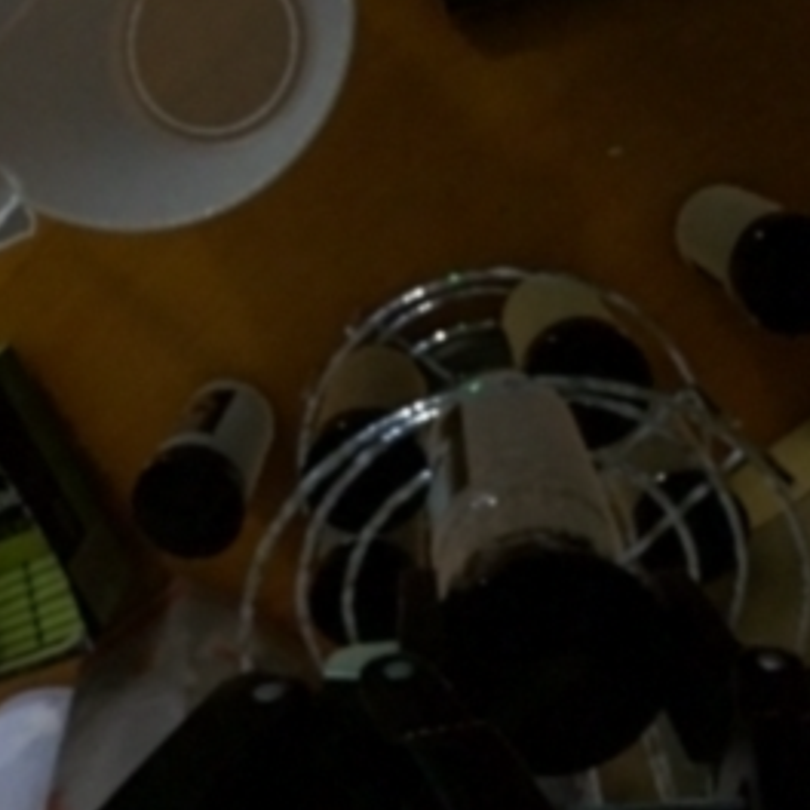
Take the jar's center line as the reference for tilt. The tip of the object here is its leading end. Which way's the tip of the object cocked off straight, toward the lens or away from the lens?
Away
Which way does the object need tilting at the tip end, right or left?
Right
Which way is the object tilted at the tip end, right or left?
Left
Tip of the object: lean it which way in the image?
Right
